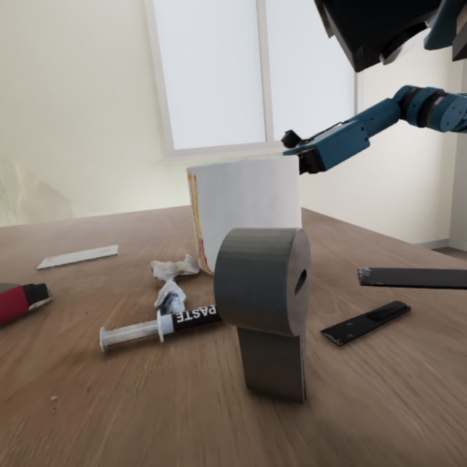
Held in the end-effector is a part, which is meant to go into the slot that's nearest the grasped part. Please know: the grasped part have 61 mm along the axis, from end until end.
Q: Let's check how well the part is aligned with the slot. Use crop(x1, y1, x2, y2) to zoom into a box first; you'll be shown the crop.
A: crop(227, 110, 467, 350)
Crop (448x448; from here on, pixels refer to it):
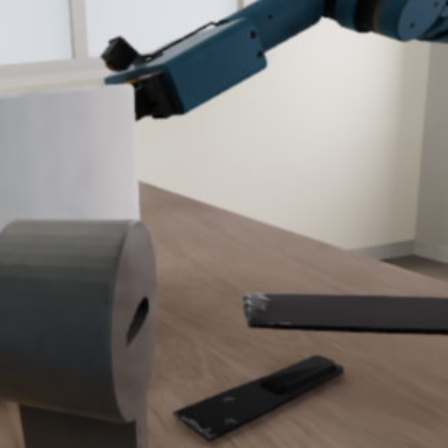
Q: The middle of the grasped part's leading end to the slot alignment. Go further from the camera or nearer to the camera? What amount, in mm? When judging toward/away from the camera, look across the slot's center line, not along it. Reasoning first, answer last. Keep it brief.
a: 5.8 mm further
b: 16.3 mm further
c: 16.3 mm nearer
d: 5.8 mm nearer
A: Leading end at (240, 308), slot at (138, 318)
Gap along the axis ≈ 17.2 mm
Pushed straight in, it lands at (145, 301)
Its miss has a component of 6.6 px further from the camera
Scale that way ≈ 1.13 px/mm
Offset = 6.6 / 1.13 = 5.8 mm
=> d
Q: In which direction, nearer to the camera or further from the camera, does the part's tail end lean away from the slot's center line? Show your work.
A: Leading end at (240, 308)
20 mm back along its center line: (371, 311)
If it were straight, that would be at (371, 318)
The difference has a component of 0.6 px nearer to the camera
At about 1.07 px/mm, that's 0.6 / 1.07 = 0.6 mm
Its tail end leans asin(0.6 / 20) = 2° that way, so its leading end points further from the camera
=> Nearer
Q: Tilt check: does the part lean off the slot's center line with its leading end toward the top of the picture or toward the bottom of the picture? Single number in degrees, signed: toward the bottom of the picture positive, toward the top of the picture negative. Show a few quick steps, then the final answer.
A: Leading end at (240, 308)
20 mm back along its center line: (371, 311)
If it were straight, that would be at (371, 318)
The difference has a component of 7.2 px toward the top of the picture
At about 6.08 px/mm, that's 7.2 / 6.08 = 1.2 mm
Its tail end leans asin(1.2 / 20) = 3° that way, so its leading end points toward the bottom of the picture
=> 3
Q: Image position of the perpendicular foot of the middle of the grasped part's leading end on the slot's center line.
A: (238, 327)
